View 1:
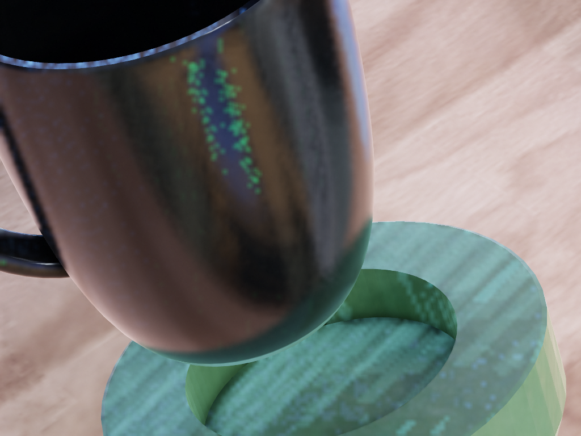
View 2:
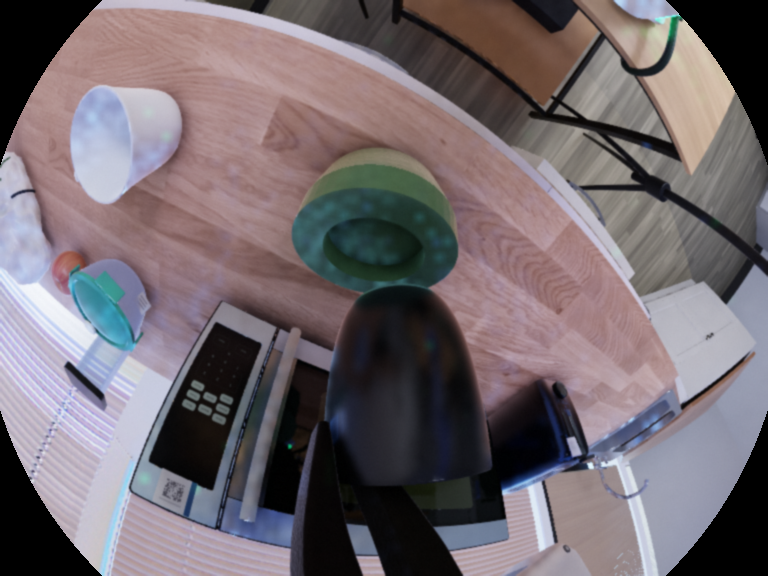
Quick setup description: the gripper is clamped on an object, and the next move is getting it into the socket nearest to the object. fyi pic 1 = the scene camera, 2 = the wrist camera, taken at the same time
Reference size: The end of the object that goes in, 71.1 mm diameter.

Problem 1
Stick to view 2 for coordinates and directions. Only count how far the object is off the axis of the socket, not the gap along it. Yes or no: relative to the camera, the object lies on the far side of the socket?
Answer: Yes

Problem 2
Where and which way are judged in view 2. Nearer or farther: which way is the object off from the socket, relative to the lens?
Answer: Farther

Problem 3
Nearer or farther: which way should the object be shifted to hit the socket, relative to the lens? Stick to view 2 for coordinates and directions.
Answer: Nearer

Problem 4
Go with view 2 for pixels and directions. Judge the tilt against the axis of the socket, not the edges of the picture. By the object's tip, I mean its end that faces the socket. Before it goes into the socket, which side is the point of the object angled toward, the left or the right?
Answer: It's angled toward the left.

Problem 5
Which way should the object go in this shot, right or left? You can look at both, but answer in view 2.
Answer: It should go left.

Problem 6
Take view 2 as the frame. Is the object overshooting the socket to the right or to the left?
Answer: right

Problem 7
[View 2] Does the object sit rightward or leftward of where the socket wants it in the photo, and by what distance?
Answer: Rightward, 20.9 mm

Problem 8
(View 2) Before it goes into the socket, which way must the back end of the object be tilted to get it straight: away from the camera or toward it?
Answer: The back end must be tilted 5° away from the camera.

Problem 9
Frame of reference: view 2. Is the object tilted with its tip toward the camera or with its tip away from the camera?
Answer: It's tilted 5° with its tip away from the camera.
